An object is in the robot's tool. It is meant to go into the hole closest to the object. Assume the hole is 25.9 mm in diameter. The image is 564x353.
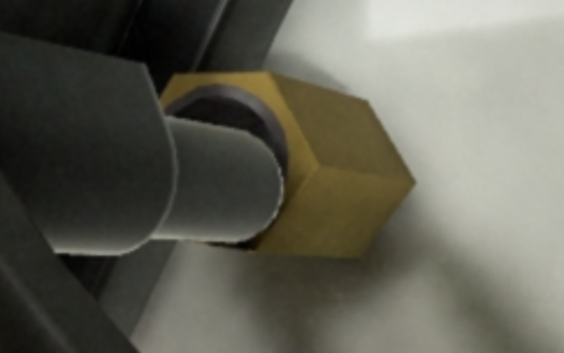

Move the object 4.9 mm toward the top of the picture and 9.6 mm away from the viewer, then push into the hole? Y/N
No. Tilt the object's back end 4 degrees toward the viewer, pivoting on its leading end. Then make that move, and push it straight in.

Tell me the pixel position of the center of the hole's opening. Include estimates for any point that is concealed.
(211, 157)

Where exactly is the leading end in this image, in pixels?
(229, 184)

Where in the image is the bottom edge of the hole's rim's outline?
(203, 219)

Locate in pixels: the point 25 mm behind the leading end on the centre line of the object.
(141, 174)

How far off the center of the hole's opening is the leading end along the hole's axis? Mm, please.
8.8 mm

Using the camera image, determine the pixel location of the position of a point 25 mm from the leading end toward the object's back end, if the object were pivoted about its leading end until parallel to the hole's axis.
(150, 174)

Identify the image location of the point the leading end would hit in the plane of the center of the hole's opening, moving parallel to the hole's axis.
(254, 188)

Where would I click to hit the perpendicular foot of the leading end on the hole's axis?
(187, 153)
